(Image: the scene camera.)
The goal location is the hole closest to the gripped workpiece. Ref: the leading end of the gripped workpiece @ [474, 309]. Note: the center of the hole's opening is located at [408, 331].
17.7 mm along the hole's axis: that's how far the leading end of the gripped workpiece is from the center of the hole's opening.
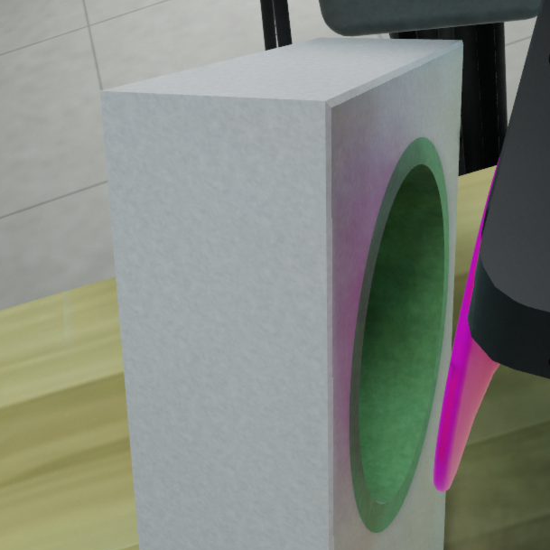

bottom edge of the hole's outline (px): [388, 501]
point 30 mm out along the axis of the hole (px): [537, 349]
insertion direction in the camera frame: [-0.94, -0.09, 0.33]
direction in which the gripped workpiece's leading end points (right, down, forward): [-0.94, -0.20, 0.27]
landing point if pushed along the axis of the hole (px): [393, 299]
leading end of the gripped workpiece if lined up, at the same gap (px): [483, 341]

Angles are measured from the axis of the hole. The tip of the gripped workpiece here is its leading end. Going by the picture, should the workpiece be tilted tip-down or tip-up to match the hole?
tip-down

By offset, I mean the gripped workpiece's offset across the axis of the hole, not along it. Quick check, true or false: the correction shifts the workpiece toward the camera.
False

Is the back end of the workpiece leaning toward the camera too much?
No

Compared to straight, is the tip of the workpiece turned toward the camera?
Yes
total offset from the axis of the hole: 20.4 mm
